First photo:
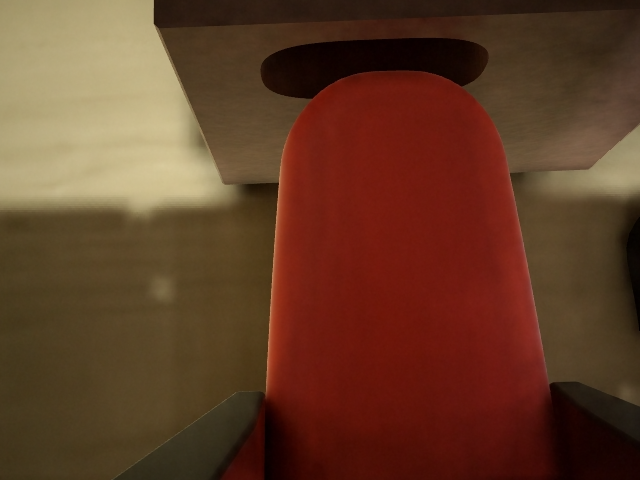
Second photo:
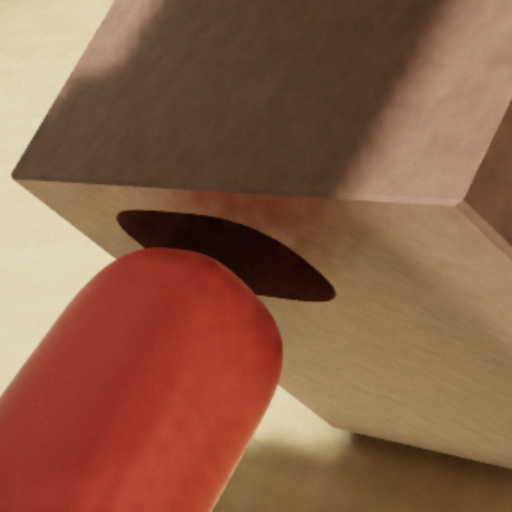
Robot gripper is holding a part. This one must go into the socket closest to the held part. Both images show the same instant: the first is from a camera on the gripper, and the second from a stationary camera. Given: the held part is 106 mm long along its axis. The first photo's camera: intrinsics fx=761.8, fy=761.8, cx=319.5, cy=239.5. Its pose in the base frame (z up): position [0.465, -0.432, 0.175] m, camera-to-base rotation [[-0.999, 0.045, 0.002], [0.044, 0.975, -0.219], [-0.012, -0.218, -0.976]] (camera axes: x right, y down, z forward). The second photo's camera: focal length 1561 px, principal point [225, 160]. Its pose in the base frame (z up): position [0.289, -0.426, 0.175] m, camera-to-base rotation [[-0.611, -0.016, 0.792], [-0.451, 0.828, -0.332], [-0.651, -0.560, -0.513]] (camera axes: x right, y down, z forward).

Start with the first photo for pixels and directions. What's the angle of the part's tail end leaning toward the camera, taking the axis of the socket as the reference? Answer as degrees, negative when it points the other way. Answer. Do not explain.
5.2
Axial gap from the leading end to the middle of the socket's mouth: 3 mm

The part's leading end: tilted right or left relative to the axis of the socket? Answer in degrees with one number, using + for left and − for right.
-0.4
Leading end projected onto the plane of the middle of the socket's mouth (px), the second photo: [227, 254]
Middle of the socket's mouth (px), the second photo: [221, 255]
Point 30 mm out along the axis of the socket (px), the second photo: [115, 454]
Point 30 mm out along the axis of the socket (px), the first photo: [385, 251]
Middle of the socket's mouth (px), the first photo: [373, 70]
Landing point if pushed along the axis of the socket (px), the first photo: [385, 68]
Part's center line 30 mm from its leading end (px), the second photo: [93, 464]

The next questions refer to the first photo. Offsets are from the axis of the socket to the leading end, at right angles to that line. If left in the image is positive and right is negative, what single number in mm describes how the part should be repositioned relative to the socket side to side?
+2 mm

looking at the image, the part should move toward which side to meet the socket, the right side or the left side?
the left side

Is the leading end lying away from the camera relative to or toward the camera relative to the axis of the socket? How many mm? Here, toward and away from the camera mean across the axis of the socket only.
0 mm
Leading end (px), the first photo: [386, 85]
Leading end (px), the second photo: [217, 272]

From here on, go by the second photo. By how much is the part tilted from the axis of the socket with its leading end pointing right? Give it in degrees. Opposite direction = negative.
4.8

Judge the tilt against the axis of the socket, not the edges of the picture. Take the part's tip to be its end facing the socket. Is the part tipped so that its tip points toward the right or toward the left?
Its tip points toward the right.
